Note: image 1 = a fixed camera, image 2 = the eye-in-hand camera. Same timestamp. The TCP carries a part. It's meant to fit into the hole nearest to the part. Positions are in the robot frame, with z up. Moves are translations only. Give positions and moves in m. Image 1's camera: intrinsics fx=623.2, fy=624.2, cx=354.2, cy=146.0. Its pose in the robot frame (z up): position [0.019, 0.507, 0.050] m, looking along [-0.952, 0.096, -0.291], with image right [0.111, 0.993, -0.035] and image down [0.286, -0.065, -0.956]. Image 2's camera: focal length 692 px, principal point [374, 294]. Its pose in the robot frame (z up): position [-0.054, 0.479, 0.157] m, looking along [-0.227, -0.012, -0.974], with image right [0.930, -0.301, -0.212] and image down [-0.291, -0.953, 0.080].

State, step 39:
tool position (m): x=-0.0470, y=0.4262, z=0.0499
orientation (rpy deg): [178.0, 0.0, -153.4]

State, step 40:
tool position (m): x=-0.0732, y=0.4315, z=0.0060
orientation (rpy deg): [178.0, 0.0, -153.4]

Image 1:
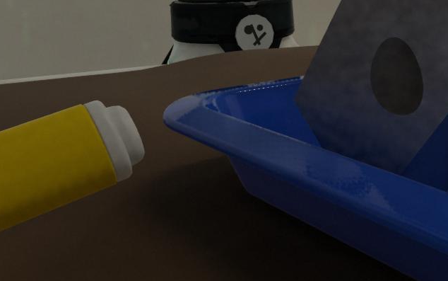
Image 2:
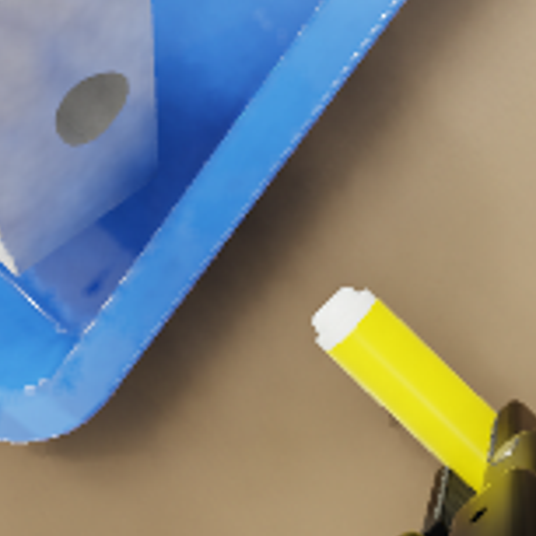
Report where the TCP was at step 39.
x=-0.0470, y=0.4262, z=0.0499

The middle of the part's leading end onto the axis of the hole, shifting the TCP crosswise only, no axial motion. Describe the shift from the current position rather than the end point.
x=-0.0014, y=-0.0009, z=0.0001
